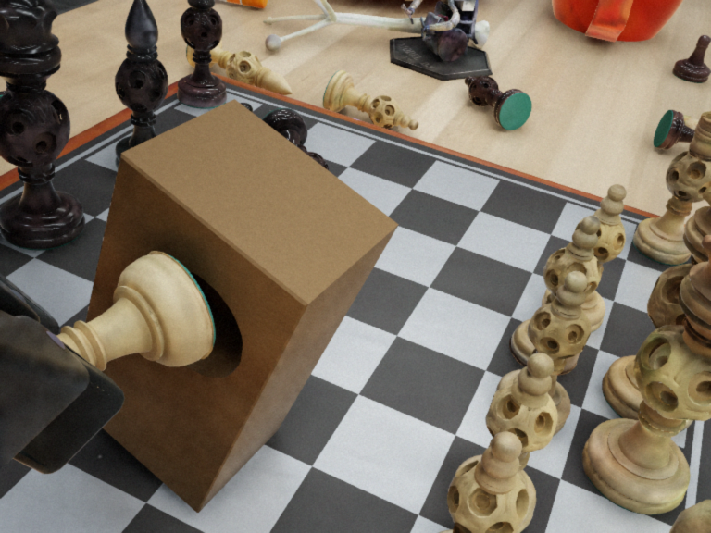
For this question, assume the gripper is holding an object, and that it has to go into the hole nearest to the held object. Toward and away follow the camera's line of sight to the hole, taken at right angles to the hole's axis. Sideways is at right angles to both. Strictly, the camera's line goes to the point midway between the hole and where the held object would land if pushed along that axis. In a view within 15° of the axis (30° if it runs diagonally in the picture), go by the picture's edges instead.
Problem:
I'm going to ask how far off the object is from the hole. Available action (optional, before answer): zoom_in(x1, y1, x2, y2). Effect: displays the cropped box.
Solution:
zoom_in(20, 160, 300, 440)
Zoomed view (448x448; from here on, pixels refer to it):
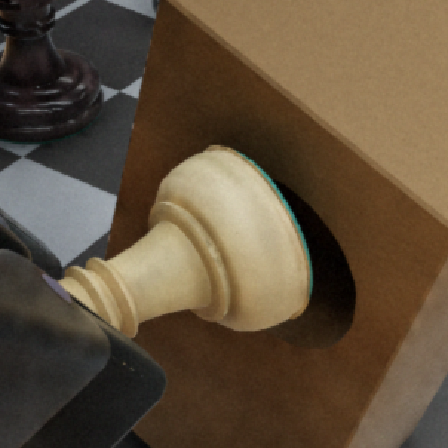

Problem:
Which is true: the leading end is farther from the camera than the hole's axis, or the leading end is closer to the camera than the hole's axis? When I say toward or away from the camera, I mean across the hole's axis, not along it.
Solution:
Closer

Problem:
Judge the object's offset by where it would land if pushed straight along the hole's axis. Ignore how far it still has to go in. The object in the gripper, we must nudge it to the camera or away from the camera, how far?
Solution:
Away from the camera, 7.0 mm.

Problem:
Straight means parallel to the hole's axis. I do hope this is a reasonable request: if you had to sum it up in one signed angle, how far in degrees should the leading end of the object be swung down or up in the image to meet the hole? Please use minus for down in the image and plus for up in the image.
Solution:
+9°

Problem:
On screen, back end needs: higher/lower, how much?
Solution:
Lower, 9°

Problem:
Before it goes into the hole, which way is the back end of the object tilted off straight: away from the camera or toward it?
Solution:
The back end is tilted 9° away from the camera.

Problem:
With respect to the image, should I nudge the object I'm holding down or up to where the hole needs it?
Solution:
down

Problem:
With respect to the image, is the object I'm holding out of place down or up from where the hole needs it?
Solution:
up

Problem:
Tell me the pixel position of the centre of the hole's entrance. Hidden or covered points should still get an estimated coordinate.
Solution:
(274, 261)

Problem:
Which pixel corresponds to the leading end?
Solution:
(257, 230)

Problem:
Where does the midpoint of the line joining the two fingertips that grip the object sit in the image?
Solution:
(48, 369)

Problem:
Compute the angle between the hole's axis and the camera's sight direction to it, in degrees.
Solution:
56

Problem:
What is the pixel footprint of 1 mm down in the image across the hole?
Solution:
6.2

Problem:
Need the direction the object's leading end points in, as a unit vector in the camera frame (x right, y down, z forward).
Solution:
[0.69, -0.38, 0.61]

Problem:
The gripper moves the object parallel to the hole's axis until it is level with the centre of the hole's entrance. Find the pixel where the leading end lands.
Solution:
(273, 218)

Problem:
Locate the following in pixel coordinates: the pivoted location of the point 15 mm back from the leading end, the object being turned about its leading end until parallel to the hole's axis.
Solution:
(187, 281)
